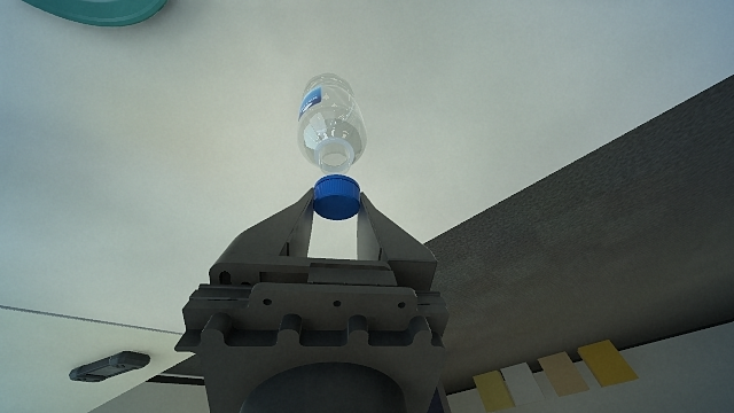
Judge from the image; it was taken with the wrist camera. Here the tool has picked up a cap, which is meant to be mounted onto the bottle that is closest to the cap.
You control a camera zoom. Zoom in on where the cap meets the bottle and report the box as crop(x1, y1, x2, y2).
crop(250, 110, 370, 230)
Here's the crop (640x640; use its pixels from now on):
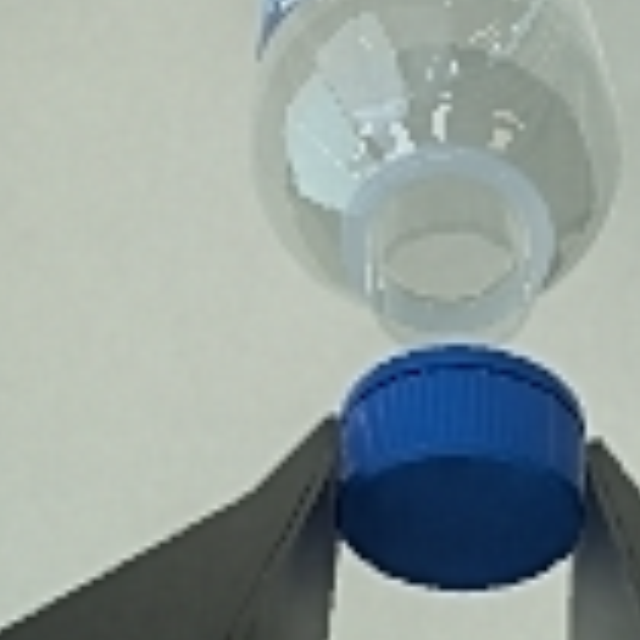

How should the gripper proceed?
Tilt the cap's rear end 5° right and 10° toward the camera, pivoting on its leading end. Shift the cap 2 mm away from the camera. Then slide it straight on.

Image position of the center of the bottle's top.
(452,293)

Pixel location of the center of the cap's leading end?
(464,427)

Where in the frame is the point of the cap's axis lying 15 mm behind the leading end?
(461,527)

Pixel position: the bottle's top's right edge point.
(536,288)

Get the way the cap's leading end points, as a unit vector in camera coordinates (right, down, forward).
[-0.05, -0.82, 0.58]

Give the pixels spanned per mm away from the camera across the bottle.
5.9

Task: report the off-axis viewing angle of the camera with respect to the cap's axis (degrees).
51°

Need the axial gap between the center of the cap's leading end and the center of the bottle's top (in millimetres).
32 mm

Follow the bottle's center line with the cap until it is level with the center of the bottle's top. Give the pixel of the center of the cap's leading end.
(451,280)

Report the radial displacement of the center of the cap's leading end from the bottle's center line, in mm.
2 mm
